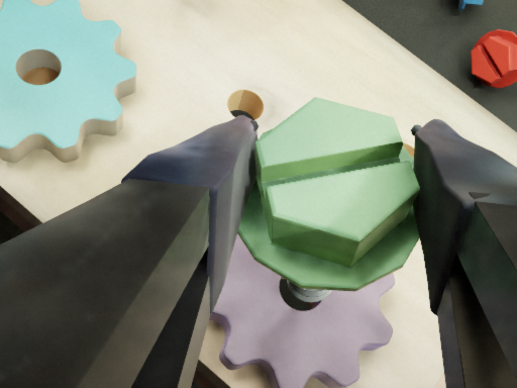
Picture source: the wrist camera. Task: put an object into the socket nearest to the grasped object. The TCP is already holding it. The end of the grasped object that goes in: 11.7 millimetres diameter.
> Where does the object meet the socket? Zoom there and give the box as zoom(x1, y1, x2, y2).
zoom(220, 170, 420, 370)
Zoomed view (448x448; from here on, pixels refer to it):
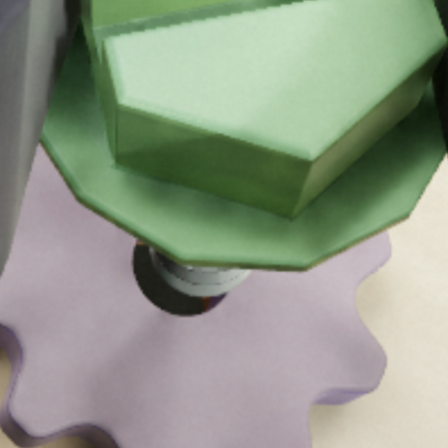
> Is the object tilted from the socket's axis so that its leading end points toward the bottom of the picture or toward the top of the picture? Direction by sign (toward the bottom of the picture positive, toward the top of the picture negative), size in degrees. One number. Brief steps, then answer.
Leading end at [198, 249]
50 mm back along its center line: [241, 37]
If it were straight, that would be at [372, 72]
The difference has a component of 30.7 px toward the top of the picture
At about 11.79 px/mm, that's 30.7 / 11.79 = 2.6 mm
Its back end leans asin(2.6 / 50) = 3° that way, so its leading end points toward the bottom of the picture
Answer: 3
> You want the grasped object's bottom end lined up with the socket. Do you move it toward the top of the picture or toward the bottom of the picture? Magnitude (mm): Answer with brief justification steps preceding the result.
Leading end at [198, 249], socket at [183, 264]
Gap along the axis ≈ 7.9 mm
Pushed straight in, it lands at [179, 267]
Its miss has a component of 3.7 px toward the bottom of the picture
Scale that way ≈ 8.42 px/mm
Offset = 3.7 / 8.42 = 0.4 mm
Answer: 0.4 mm up
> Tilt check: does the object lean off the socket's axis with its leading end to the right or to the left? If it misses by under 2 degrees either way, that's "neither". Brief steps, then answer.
Leading end at [198, 249]
50 mm back along its center line: [241, 37]
If it were straight, that would be at [372, 72]
The difference has a component of 124.2 px to the left
At about 12.31 px/mm, that's 124.2 / 12.31 = 10.1 mm
Its back end leans asin(10.1 / 50) = 12° that way, so its leading end points to the right
Answer: right
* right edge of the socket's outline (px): [233, 267]
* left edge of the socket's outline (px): [132, 261]
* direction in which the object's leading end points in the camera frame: [0.01, 0.46, 0.89]
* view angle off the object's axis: 20 degrees
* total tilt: 12 degrees
